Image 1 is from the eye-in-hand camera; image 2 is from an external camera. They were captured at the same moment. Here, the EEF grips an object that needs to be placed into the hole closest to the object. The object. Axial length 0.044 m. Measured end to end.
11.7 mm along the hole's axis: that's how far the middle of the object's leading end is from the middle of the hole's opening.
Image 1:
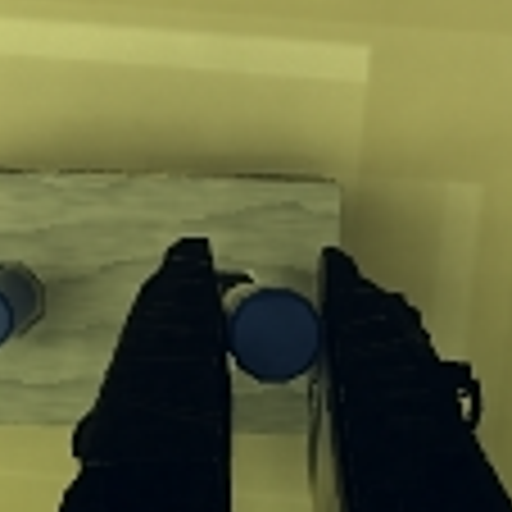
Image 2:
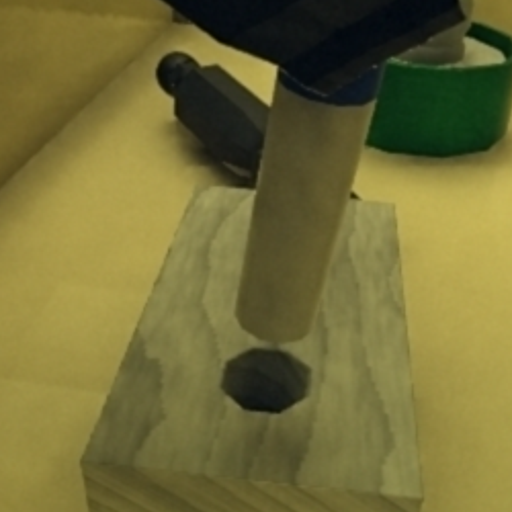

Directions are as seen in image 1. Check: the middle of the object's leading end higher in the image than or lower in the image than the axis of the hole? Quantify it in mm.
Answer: Higher, 0.6 mm
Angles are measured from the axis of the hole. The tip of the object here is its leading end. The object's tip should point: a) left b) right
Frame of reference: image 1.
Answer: b
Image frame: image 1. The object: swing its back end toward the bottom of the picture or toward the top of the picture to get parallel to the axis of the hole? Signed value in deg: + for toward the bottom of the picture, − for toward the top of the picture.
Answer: 7
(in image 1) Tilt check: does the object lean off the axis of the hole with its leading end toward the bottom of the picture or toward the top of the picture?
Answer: Down
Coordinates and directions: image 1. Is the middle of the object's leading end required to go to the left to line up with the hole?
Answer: Yes
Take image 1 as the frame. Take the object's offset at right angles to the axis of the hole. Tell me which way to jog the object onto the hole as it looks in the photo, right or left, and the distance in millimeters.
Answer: Left, 2.5 millimeters
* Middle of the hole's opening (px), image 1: (230, 308)
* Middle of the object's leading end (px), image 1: (250, 317)
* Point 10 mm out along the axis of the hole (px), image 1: (230, 319)
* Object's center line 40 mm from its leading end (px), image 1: (272, 332)
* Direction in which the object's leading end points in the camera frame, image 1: [0.02, 0.02, 1.00]
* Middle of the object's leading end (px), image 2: (274, 316)
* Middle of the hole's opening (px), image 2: (266, 377)
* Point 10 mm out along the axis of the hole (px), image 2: (269, 314)
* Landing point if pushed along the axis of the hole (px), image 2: (269, 393)
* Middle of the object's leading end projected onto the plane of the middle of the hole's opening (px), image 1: (248, 303)
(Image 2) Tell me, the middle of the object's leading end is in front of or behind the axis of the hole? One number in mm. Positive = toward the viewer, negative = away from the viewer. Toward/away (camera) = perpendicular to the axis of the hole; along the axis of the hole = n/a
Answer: 2.6
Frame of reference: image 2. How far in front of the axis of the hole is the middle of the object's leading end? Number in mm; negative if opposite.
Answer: 2.6
